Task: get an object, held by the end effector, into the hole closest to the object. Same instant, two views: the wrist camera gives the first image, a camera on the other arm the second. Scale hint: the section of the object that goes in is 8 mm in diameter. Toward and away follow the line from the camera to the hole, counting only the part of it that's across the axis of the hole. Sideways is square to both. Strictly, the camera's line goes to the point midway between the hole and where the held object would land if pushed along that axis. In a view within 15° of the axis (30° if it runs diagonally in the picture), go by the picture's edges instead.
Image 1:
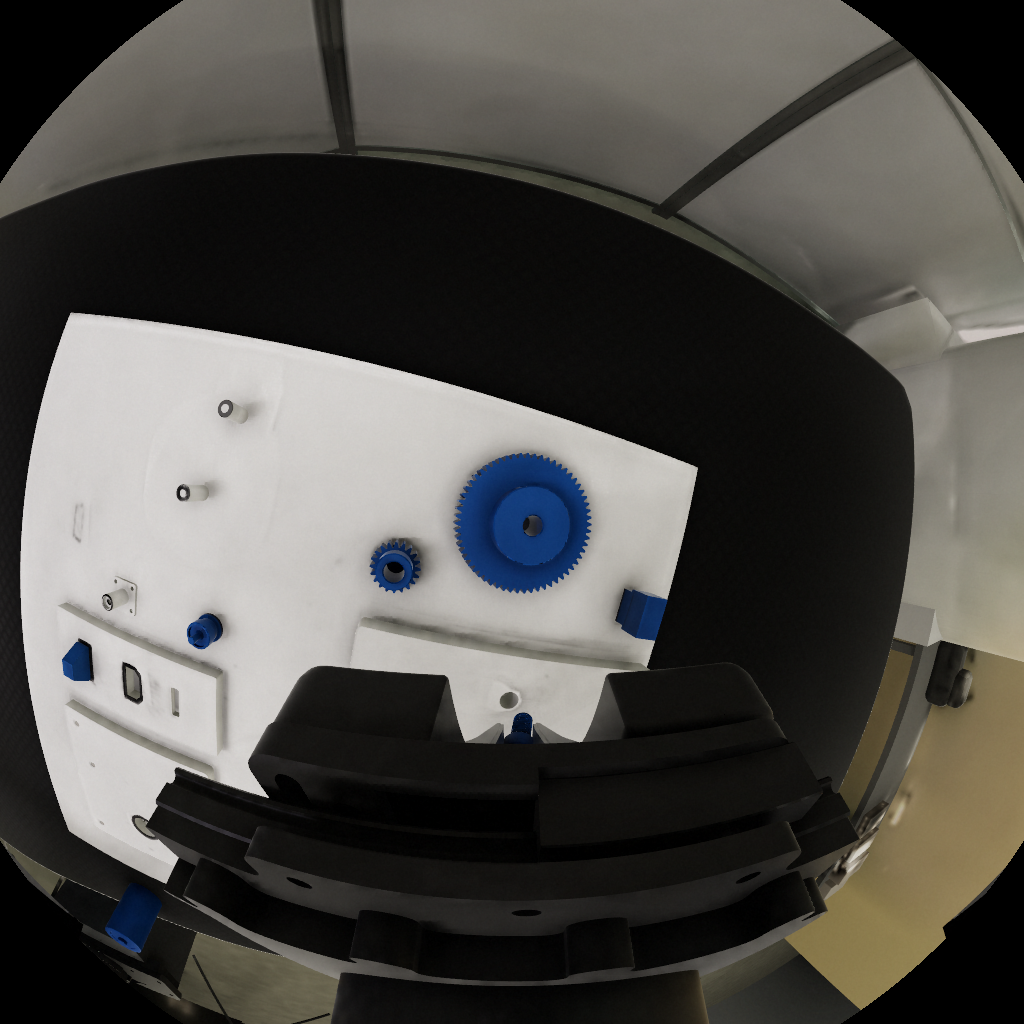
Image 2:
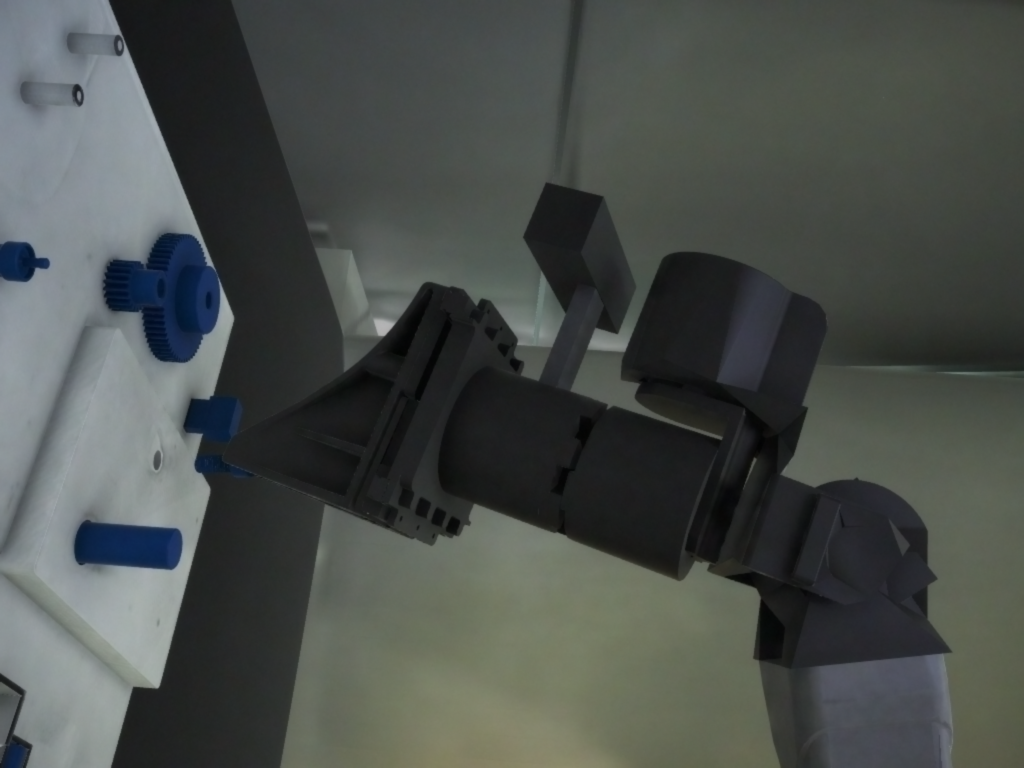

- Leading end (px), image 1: (523, 719)
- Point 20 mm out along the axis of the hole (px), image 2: (200, 463)
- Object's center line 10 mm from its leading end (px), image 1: (521, 731)
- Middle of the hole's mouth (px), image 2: (157, 460)
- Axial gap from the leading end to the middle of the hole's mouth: 19 mm
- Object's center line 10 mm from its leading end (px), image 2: (218, 463)
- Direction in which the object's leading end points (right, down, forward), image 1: [0.10, -0.03, 0.99]
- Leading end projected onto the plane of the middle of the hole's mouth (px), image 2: (159, 461)
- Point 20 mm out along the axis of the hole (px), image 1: (519, 721)
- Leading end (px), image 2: (199, 464)
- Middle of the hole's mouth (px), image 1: (509, 700)
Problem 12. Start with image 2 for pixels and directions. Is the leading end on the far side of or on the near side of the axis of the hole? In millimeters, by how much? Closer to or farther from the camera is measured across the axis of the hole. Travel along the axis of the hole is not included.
2 mm to the far side
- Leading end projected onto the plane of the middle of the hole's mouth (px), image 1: (513, 700)
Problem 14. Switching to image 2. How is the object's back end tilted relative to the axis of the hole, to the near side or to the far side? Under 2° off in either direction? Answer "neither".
Near side
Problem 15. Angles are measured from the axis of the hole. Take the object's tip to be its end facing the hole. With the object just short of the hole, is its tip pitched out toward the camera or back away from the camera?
Back away from the camera
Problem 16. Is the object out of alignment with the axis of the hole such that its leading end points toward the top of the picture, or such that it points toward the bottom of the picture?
Down
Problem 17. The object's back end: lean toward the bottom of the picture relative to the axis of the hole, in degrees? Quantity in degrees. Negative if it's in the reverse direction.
-4.6
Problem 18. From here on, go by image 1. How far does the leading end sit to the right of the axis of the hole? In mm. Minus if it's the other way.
2
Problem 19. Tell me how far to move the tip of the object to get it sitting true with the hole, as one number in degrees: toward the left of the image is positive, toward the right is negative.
17.0°
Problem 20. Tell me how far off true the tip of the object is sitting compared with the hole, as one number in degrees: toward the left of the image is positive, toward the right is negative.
-17.0°
